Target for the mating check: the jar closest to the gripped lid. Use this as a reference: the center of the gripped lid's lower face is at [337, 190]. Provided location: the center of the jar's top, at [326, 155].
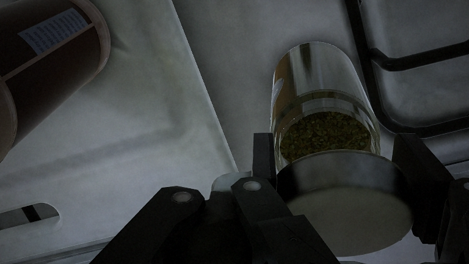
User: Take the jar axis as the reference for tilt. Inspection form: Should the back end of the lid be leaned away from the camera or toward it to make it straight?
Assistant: The back end should be leaned 22.4° toward the camera.

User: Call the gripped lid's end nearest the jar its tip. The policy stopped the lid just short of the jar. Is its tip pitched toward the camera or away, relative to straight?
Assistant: Its tip is pitched toward the camera.

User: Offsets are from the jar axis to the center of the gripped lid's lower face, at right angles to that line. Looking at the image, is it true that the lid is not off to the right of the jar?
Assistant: No

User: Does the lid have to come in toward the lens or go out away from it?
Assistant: in

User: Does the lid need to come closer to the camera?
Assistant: Yes.

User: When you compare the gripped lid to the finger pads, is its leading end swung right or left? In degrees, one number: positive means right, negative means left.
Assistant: 1.7
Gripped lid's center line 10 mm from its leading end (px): [340, 216]
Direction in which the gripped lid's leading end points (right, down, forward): [0.05, -0.75, 0.66]
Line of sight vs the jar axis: 29.0°
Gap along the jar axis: 22.6 mm
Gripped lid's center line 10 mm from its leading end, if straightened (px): [340, 208]
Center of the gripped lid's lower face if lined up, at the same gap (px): [331, 187]
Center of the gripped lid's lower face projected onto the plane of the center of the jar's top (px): [331, 158]
